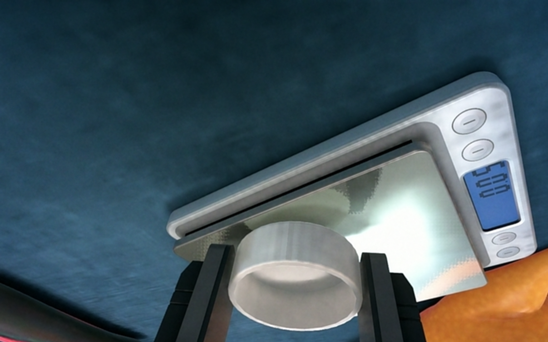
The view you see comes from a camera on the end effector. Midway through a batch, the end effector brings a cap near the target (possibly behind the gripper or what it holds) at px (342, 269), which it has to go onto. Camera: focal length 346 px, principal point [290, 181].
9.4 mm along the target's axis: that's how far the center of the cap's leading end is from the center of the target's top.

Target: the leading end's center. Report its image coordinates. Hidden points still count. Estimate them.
[297, 258]
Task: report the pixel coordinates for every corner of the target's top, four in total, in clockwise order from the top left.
[166, 250], [430, 144], [490, 285], [301, 329]
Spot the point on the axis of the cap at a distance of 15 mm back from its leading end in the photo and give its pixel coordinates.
[294, 299]
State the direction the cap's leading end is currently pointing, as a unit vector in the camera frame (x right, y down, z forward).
[0.07, -0.67, 0.74]
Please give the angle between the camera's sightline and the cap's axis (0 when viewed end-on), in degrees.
55°
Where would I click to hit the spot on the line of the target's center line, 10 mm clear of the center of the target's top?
[345, 292]
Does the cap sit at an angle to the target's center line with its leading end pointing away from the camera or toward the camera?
away
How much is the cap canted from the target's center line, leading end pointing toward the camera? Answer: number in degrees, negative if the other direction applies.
-6
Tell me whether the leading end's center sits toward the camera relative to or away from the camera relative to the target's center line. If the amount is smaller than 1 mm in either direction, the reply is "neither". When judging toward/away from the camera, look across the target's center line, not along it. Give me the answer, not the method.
toward
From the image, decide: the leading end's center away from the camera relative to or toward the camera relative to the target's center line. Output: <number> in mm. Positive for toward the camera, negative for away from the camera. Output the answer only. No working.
28
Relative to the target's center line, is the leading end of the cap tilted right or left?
right
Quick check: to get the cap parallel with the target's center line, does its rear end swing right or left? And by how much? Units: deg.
right, 4°
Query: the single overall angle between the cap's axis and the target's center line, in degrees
7°
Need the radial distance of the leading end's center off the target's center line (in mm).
32 mm
